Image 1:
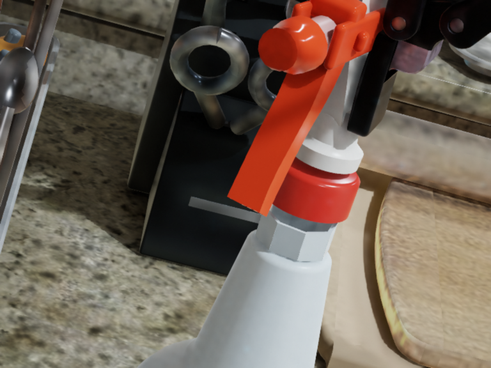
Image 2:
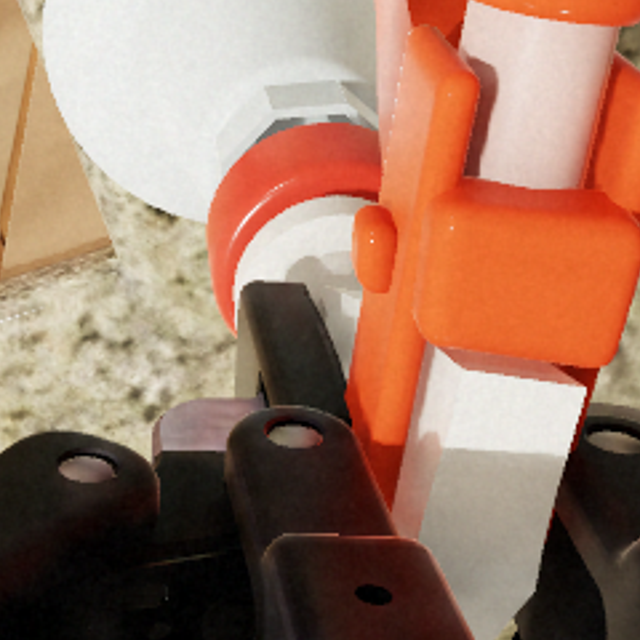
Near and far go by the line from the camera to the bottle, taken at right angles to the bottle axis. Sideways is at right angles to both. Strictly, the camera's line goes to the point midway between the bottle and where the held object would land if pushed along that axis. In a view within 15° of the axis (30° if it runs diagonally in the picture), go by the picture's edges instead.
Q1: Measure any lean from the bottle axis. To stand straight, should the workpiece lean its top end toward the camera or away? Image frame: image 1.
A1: toward
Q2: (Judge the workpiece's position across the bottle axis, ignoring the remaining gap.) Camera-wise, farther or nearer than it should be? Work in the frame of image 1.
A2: Farther
